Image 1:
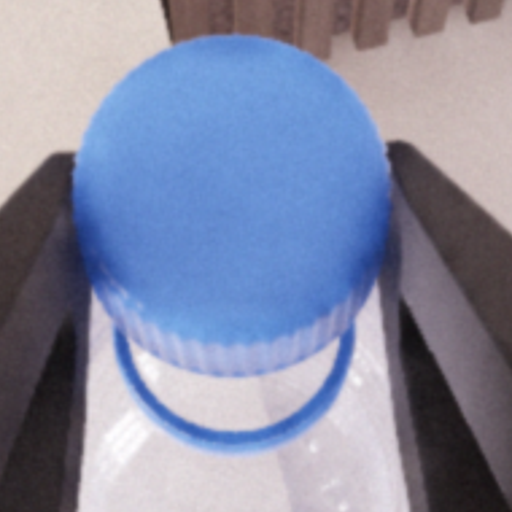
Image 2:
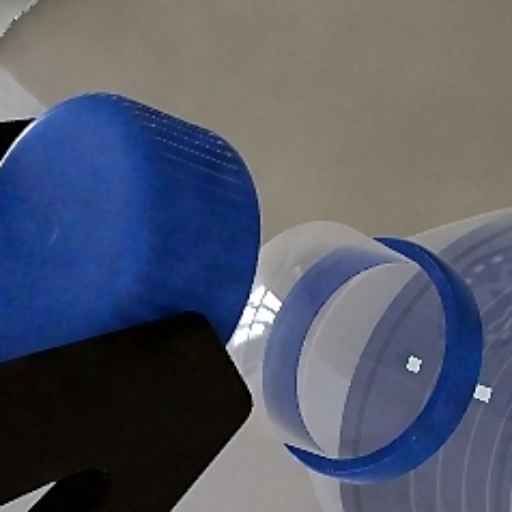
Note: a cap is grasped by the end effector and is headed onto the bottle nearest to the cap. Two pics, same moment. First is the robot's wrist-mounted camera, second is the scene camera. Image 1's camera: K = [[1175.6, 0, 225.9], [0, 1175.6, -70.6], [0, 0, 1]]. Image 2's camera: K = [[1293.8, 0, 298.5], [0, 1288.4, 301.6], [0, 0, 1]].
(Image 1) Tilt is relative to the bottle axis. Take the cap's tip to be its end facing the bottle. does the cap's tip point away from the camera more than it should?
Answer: yes
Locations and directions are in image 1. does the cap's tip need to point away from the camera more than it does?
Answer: no
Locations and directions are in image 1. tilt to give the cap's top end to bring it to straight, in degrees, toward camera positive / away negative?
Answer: -4°
